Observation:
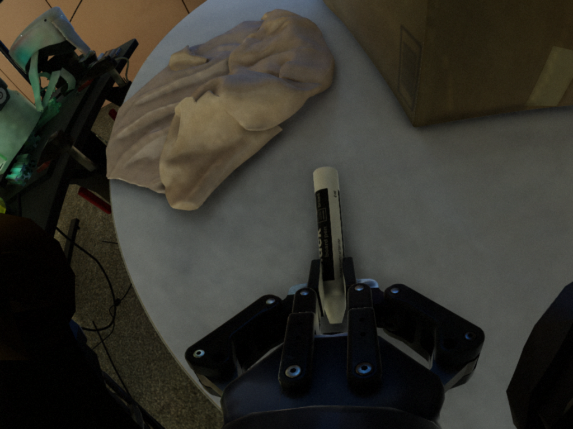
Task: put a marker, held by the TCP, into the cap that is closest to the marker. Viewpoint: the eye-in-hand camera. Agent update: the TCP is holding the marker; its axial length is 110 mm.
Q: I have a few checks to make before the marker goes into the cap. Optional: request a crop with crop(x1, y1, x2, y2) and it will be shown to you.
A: crop(280, 260, 380, 360)
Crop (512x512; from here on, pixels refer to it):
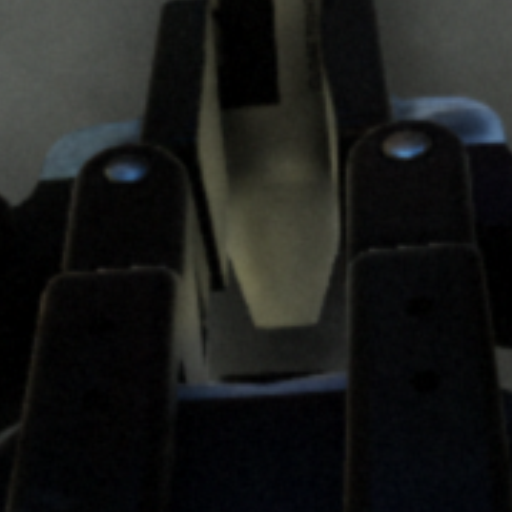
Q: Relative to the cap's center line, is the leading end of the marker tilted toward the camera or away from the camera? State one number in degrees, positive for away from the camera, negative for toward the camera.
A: 8.3
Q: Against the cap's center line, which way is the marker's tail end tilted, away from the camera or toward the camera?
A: Toward
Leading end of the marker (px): x=286, y=324
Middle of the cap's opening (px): x=273, y=376
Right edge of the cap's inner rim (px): x=329, y=373
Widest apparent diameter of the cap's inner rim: 110 px
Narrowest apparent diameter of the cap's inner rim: 3 px
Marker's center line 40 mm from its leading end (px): x=270, y=24
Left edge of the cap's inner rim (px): x=218, y=379
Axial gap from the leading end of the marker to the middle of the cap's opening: 6.8 mm
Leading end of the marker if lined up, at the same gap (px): x=272, y=326
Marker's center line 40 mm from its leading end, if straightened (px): x=273, y=32
